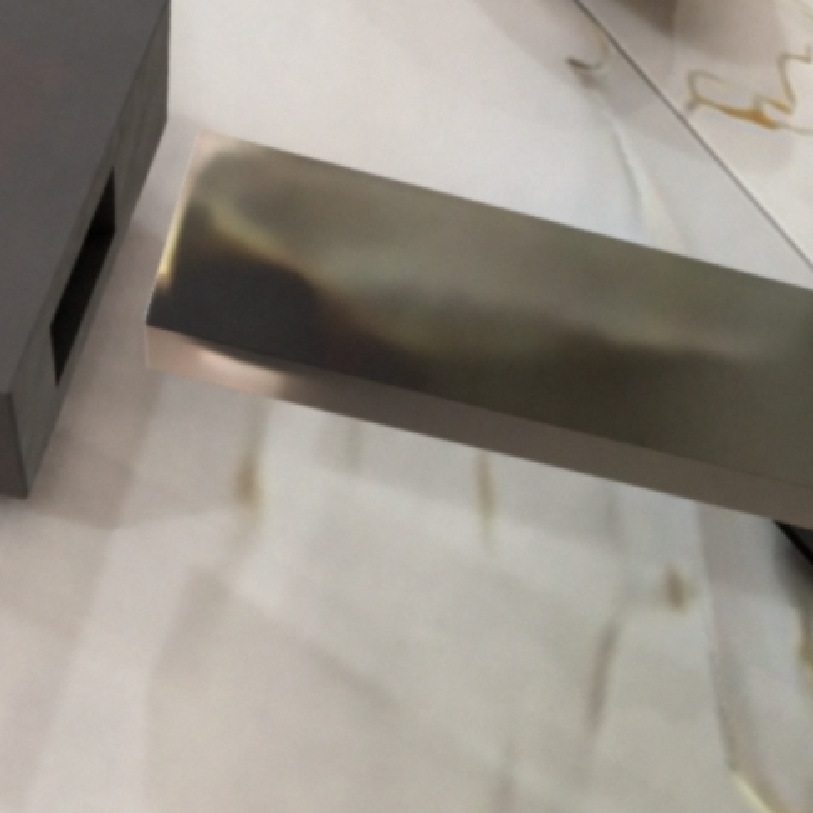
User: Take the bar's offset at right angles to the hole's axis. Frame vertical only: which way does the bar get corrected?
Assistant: Toward the bottom
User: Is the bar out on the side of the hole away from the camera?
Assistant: No
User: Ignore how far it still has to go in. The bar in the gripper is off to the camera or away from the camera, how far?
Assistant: To the camera, 9.9 mm.
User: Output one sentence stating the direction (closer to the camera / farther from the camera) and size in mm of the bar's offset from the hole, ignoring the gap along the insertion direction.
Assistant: The bar is 9.9 mm closer to the camera.
